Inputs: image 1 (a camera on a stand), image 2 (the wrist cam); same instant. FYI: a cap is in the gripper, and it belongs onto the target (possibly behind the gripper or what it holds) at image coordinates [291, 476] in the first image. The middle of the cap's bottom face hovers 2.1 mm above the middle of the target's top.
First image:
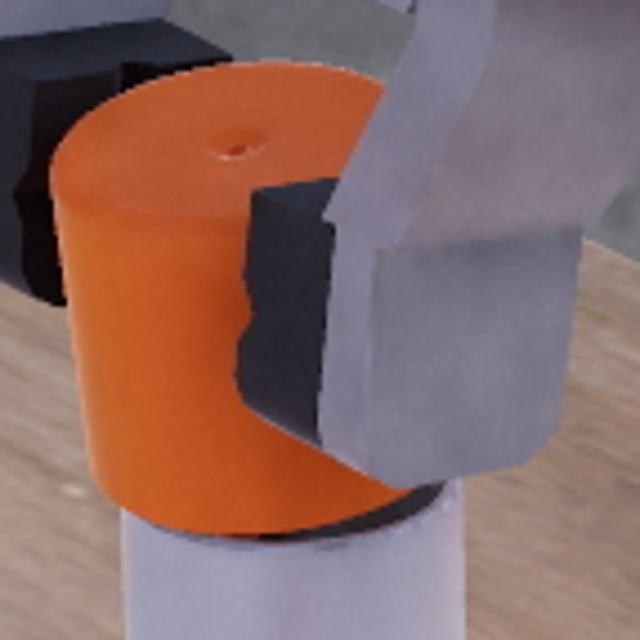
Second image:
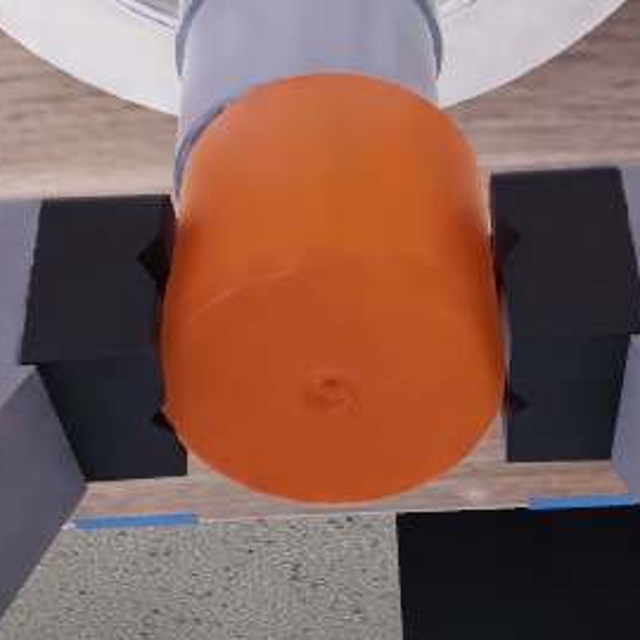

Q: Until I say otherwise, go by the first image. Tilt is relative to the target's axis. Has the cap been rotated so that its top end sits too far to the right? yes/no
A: no
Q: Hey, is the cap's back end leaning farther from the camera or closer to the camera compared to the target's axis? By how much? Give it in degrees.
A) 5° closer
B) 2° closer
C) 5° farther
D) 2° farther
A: A
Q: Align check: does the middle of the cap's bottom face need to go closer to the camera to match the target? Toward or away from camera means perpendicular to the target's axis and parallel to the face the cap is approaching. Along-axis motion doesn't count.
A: Yes
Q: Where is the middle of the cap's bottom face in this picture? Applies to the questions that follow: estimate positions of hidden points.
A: [275, 442]
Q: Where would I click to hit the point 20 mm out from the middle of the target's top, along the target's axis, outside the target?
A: [285, 218]
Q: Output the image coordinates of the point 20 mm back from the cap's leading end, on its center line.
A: [242, 194]
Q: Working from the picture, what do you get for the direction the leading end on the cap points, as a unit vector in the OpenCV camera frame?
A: [0.10, 0.85, 0.52]
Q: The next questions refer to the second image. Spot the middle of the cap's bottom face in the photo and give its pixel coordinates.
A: [331, 201]
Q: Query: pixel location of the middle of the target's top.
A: [310, 186]
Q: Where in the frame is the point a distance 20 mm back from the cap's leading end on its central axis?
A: [329, 354]
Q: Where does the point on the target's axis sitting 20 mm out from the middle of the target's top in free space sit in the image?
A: [311, 357]
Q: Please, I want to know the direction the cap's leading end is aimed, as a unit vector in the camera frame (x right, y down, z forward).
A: [0.03, -0.60, 0.80]
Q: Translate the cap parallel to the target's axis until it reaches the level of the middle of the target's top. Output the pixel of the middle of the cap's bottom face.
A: [331, 185]
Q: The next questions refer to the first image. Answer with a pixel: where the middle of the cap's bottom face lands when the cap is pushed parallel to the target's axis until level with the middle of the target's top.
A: [275, 468]
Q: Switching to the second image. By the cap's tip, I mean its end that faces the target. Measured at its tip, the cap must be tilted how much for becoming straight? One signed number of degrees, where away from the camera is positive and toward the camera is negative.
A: -7°
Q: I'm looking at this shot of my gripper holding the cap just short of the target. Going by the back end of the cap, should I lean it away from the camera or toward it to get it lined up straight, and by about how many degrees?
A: Away from the camera, 7°
